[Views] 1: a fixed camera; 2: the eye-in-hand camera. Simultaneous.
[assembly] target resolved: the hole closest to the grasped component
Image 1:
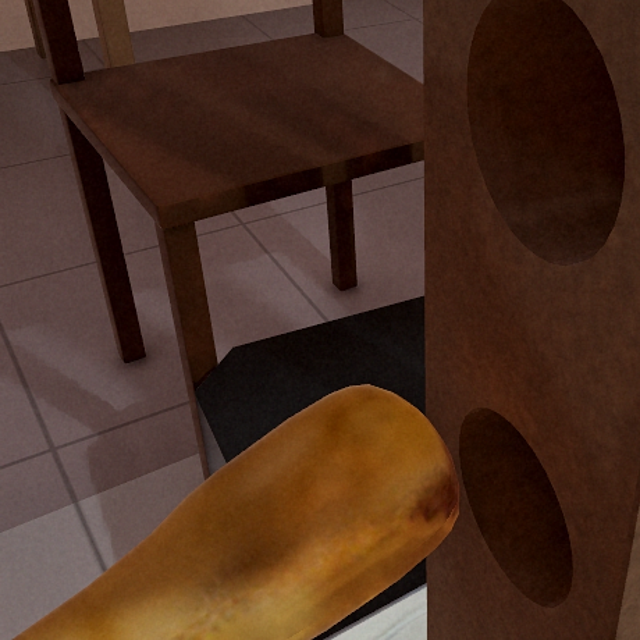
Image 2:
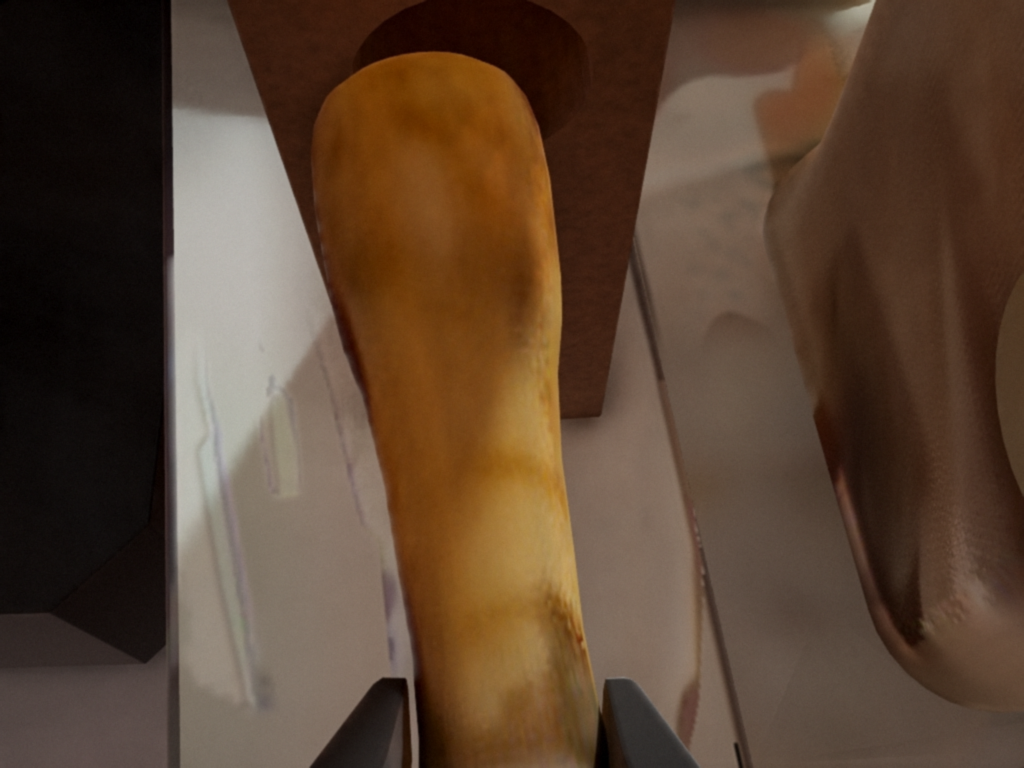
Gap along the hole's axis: 9.8 mm
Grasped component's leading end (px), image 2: (416, 75)
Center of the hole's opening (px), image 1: (511, 507)
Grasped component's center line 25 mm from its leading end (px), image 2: (447, 294)
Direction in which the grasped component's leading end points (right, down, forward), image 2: [-0.15, -0.98, 0.14]
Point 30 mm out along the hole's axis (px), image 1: (316, 594)
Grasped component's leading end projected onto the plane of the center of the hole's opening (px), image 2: (413, 8)
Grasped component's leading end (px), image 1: (431, 436)
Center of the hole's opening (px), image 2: (472, 84)
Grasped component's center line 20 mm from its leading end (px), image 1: (305, 525)
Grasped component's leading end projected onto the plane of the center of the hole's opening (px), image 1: (492, 412)
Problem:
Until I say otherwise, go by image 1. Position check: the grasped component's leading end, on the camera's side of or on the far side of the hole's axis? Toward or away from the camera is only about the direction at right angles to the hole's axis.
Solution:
Camera's side
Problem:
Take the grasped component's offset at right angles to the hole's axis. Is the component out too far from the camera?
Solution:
No
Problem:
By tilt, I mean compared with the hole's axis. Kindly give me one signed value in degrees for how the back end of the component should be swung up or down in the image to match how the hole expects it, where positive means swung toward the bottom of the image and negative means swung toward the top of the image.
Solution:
-14°
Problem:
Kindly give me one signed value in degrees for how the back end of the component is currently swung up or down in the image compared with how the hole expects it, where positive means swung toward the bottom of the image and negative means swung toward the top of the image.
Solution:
+14°
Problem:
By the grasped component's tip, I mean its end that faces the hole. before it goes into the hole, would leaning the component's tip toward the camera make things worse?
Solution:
yes
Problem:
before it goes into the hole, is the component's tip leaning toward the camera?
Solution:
yes
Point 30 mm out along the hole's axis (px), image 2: (487, 291)
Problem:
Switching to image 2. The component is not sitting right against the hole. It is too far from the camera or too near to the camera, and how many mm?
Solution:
Too near to the camera, by 13.4 mm.
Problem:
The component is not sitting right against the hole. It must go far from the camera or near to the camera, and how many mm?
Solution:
Far from the camera, by 13.4 mm.
